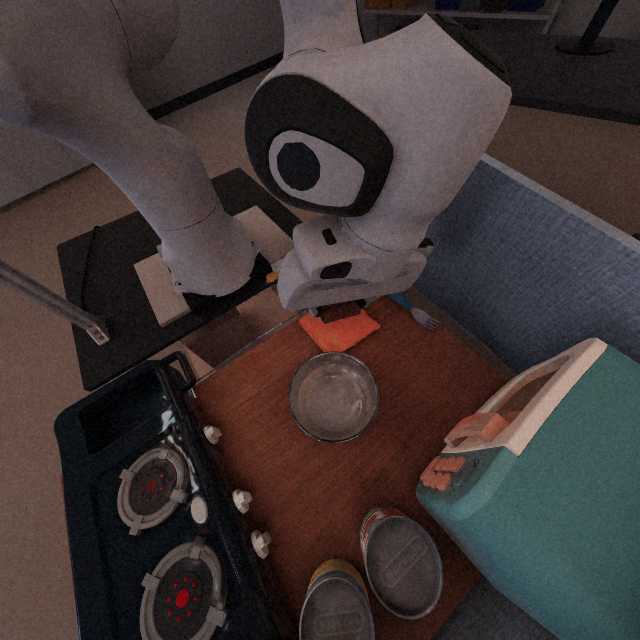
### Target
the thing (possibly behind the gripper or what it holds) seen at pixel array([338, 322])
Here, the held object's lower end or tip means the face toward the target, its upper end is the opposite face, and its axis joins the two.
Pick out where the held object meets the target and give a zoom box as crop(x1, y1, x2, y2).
crop(240, 240, 410, 410)
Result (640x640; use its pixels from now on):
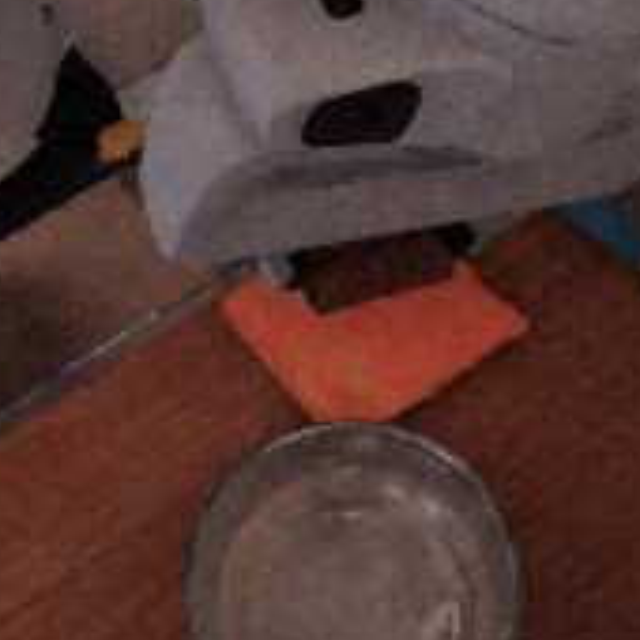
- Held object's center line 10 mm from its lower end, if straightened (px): (368, 254)
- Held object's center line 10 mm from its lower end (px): (374, 252)
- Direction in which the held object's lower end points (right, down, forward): [-0.17, 0.61, 0.77]

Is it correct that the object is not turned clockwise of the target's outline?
No

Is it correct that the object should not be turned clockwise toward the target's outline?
Yes
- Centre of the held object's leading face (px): (369, 267)

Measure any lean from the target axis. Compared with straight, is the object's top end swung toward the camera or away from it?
The top end is swung away from the camera.
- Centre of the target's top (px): (370, 309)
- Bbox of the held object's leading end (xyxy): [281, 222, 455, 317]
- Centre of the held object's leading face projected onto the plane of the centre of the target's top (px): (370, 313)

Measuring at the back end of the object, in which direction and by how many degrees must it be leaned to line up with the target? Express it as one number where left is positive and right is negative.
+14.3°

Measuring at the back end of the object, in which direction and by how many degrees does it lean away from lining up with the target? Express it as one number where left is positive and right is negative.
-14.3°
